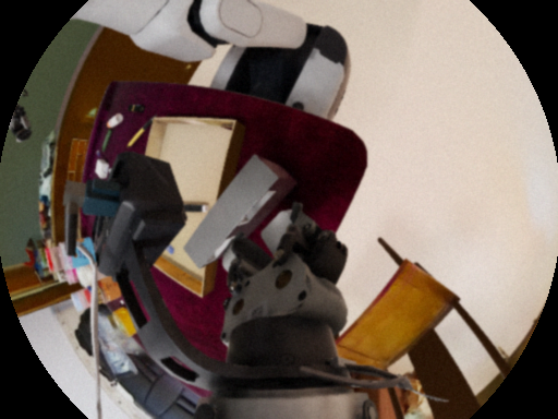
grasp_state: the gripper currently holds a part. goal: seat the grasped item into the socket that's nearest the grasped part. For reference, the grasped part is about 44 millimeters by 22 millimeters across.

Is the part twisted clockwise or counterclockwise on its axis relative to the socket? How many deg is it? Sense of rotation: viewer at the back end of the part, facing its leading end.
counterclockwise, 16.3°
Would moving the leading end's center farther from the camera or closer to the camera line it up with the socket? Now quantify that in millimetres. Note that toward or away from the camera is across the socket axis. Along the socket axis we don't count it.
Unclear from this view: somewhere between 4 mm closer and 18 mm farther. I'd look again from closer, or from another side.
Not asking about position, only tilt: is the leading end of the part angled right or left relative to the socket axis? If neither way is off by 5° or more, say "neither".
right
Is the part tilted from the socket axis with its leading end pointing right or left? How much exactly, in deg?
right, 10.2°
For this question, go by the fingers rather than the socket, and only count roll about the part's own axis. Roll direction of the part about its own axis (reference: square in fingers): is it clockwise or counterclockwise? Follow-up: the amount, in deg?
counterclockwise, 16.5°
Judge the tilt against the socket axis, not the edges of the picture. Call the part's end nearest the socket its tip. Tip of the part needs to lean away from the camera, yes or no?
No
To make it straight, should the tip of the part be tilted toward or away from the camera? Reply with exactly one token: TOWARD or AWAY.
TOWARD
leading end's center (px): (276, 220)
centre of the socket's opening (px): (257, 208)
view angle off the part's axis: 73.1°
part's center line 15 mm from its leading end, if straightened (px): (286, 230)
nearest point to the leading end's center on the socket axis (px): (273, 225)
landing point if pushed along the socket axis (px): (260, 203)
